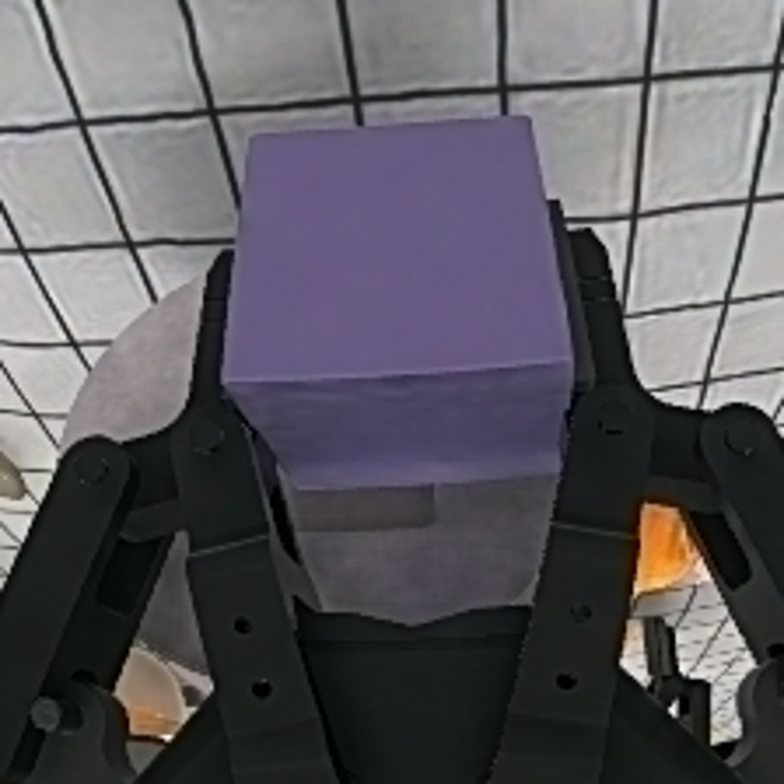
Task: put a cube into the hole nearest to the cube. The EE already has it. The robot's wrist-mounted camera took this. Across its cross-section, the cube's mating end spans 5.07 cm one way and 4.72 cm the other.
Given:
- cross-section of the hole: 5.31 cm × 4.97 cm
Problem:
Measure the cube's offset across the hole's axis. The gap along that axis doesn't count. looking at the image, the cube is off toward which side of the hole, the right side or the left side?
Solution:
the right side

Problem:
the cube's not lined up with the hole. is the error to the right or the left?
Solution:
to the right

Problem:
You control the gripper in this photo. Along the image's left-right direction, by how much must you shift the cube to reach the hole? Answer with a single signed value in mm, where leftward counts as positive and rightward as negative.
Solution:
+26.1 mm

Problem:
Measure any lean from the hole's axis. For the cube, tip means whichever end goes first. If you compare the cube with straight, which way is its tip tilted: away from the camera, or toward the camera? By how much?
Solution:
Away from the camera, 10 degrees
